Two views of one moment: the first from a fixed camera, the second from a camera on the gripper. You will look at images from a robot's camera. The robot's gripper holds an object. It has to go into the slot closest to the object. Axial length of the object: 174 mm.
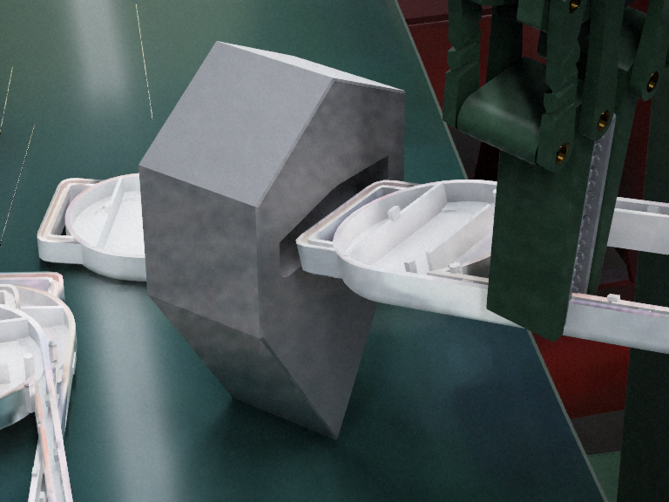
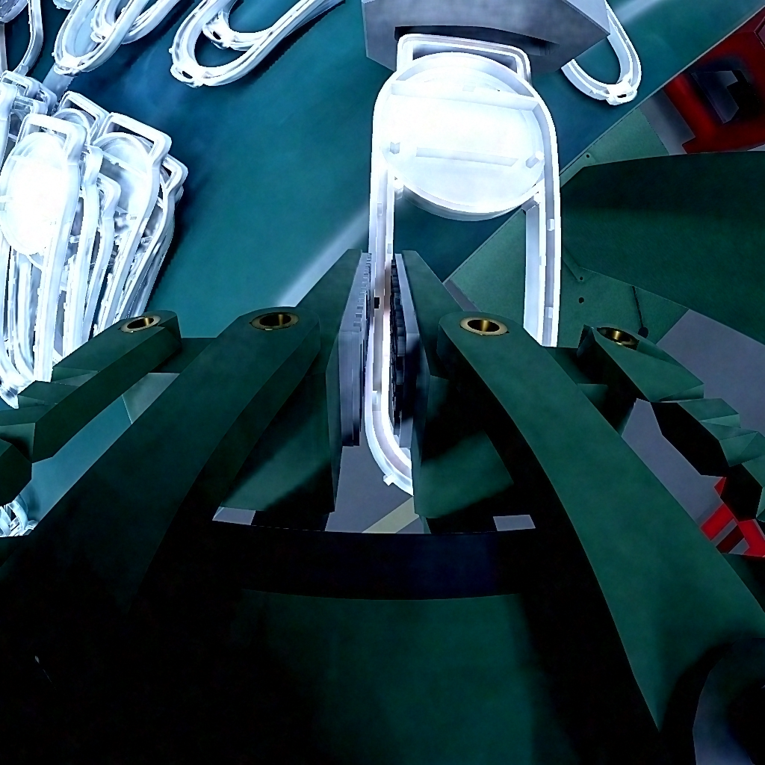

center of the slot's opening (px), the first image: (335, 212)
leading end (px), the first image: (337, 224)
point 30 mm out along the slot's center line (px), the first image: (413, 239)
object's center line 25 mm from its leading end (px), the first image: (398, 233)
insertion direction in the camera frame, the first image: [-0.83, -0.30, 0.47]
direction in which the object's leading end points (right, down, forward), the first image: [-0.77, -0.12, 0.62]
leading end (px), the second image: (462, 46)
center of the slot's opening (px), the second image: (479, 37)
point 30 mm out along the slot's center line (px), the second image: (483, 103)
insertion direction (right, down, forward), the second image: [-0.03, -0.91, -0.42]
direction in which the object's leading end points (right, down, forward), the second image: [0.03, -0.98, -0.19]
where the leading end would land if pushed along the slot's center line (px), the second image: (461, 34)
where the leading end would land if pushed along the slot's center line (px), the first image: (323, 219)
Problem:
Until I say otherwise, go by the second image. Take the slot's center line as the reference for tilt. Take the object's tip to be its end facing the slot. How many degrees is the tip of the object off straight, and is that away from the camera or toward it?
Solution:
14.0°, away from the camera
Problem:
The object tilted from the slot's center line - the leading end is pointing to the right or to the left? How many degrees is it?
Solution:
0.1° right
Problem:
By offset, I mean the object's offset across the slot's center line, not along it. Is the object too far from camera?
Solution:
No
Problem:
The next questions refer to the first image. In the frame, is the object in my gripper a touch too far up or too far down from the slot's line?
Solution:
down
